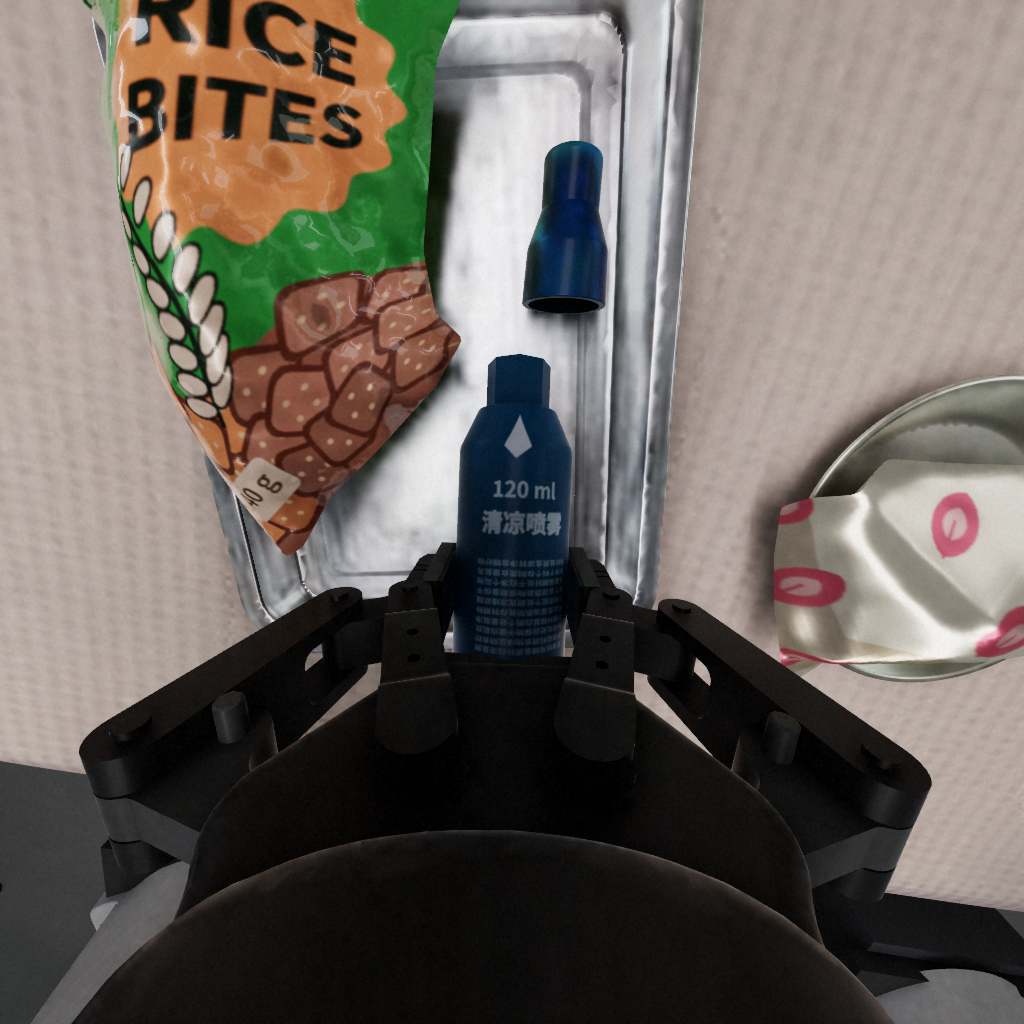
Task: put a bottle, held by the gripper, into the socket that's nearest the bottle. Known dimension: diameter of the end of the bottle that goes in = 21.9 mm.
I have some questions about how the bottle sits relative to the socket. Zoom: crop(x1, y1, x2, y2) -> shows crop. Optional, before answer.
crop(340, 260, 680, 600)
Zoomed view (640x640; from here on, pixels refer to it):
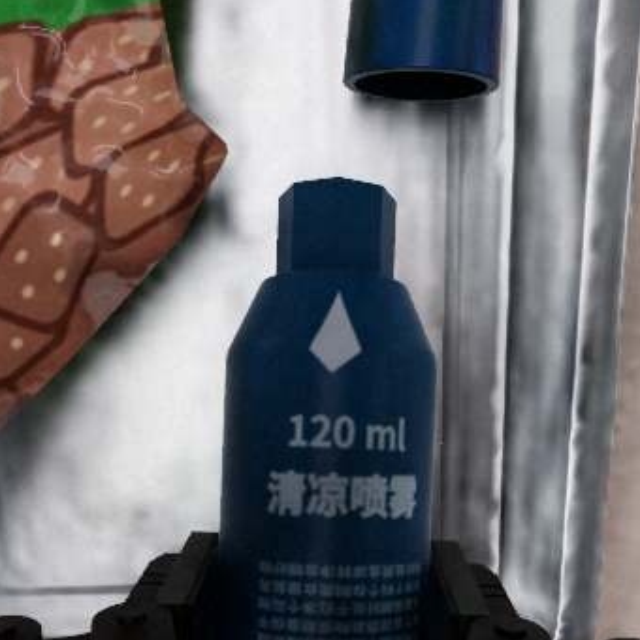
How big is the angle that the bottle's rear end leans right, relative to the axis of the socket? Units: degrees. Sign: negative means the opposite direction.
1
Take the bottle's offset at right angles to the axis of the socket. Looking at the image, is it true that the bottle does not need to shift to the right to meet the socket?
No
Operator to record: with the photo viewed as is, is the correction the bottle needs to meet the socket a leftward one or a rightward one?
Rightward
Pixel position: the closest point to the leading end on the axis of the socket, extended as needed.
(411, 201)
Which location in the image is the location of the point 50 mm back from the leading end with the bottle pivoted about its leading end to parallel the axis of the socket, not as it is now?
(326, 442)
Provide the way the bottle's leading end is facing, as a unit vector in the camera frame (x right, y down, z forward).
[0.04, -1.00, -0.01]
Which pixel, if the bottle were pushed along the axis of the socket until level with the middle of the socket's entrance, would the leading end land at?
(342, 87)
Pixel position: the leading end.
(337, 199)
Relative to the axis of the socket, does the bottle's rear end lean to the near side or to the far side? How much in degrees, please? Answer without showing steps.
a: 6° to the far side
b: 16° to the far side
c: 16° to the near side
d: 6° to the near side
c
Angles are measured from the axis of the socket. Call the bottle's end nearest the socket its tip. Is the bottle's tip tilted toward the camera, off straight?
No.
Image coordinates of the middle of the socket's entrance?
(420, 86)
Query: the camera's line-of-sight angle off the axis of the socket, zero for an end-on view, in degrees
79°
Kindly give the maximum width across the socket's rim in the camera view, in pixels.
133 px
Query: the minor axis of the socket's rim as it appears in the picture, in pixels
29 px
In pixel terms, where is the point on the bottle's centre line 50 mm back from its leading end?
(327, 449)
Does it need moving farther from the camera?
No.
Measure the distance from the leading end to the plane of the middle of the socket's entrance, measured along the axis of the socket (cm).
2.0 cm
